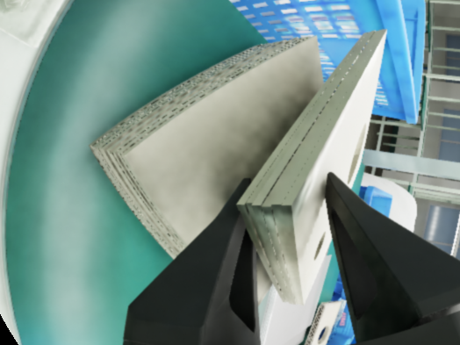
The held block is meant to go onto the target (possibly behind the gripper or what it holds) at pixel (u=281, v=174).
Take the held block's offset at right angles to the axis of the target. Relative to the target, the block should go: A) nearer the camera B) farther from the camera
A
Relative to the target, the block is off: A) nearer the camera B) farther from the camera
B
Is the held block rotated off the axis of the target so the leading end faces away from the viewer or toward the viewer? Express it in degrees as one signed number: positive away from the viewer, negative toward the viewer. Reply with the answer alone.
-12
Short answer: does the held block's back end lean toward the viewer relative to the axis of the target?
No
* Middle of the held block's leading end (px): x=322, y=173
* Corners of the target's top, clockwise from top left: x=123, y=155, x=317, y=34, x=337, y=178, x=254, y=313
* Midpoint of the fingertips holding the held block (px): x=288, y=185
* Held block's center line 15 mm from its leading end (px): x=341, y=179
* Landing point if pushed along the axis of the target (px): x=294, y=167
